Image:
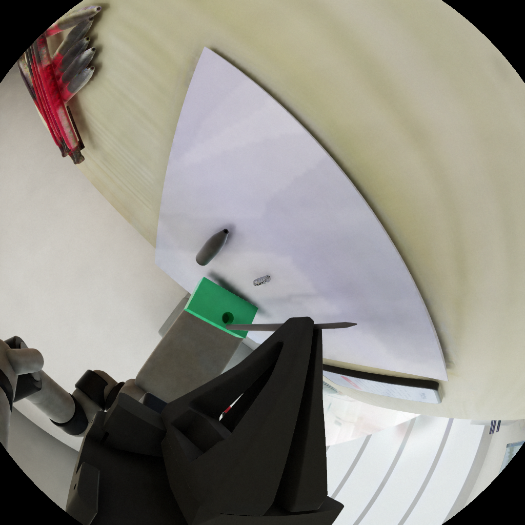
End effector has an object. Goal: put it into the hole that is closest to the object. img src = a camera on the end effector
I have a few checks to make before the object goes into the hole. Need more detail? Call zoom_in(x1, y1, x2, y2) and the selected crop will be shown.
zoom_in(180, 270, 280, 370)
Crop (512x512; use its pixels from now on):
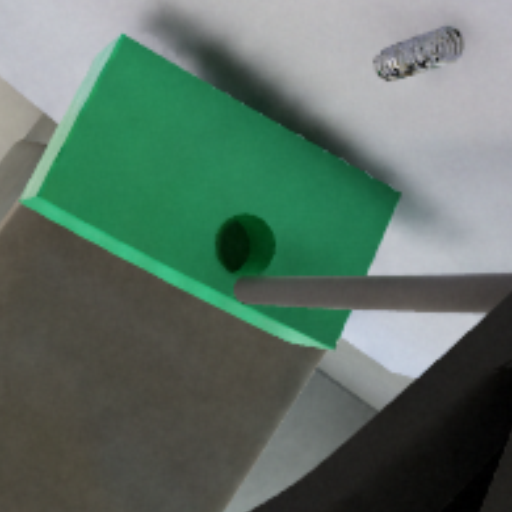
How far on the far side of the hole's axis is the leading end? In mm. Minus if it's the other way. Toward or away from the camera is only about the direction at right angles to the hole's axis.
-2.8
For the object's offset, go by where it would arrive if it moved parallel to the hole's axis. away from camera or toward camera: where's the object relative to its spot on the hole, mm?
toward camera, 2.8 mm
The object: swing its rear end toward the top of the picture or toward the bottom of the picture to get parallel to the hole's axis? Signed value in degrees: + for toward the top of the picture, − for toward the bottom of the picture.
-1
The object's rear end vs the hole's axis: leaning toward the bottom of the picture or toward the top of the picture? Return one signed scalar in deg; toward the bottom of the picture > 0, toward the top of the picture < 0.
-1
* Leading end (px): (246, 289)
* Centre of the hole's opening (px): (245, 245)
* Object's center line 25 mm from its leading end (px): (324, 291)
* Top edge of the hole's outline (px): (246, 213)
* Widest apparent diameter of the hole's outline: 63 px
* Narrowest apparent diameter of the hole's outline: 60 px
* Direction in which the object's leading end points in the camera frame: [-0.55, 0.24, 0.80]
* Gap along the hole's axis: 9.4 mm
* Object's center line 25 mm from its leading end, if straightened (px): (307, 294)
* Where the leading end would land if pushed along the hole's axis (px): (228, 287)
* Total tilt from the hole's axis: 6°
